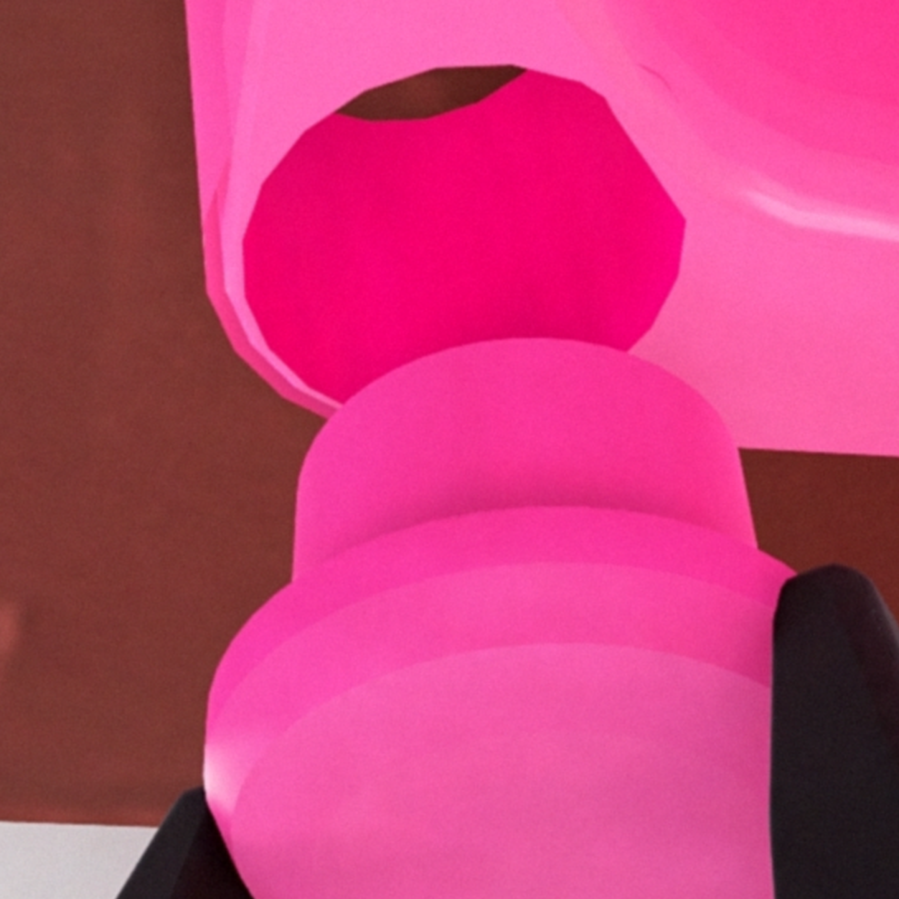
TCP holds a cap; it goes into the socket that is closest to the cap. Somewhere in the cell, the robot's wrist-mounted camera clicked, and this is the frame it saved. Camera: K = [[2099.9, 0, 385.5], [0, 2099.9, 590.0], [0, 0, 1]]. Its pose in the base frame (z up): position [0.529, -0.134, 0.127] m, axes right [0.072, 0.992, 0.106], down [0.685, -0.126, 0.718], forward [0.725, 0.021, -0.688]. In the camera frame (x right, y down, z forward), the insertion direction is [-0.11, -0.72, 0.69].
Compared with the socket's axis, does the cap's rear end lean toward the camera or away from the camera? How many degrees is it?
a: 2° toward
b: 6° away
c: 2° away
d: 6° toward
c
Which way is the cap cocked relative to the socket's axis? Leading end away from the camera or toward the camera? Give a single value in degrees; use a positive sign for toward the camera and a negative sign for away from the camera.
2
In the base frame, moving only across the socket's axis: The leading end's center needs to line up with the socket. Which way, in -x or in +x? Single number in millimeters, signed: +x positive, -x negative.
-3.2
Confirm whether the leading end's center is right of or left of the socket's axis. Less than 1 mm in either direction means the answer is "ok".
ok
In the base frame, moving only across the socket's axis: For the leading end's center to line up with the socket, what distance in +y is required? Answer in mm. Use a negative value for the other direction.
-0.5
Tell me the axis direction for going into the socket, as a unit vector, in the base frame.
[0.00, 0.00, -1.00]
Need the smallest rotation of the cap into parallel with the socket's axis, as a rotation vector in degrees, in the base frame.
[-6, -3, 0]
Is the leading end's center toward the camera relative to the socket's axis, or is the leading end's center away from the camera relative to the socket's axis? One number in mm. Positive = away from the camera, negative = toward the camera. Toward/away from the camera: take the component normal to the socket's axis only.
3.2
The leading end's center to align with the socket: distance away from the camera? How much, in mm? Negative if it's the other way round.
-3.2
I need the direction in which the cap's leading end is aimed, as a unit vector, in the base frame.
[-0.05, 0.10, -0.99]
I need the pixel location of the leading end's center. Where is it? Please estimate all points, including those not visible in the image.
[519, 502]
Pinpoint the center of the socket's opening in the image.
[464, 258]
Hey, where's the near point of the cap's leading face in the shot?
[483, 341]
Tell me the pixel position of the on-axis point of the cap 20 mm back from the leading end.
[542, 839]
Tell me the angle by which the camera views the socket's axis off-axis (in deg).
38°
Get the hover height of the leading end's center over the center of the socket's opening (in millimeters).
15.8 mm
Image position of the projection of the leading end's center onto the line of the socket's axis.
[507, 457]
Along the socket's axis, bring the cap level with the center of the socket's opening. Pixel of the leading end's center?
[475, 303]
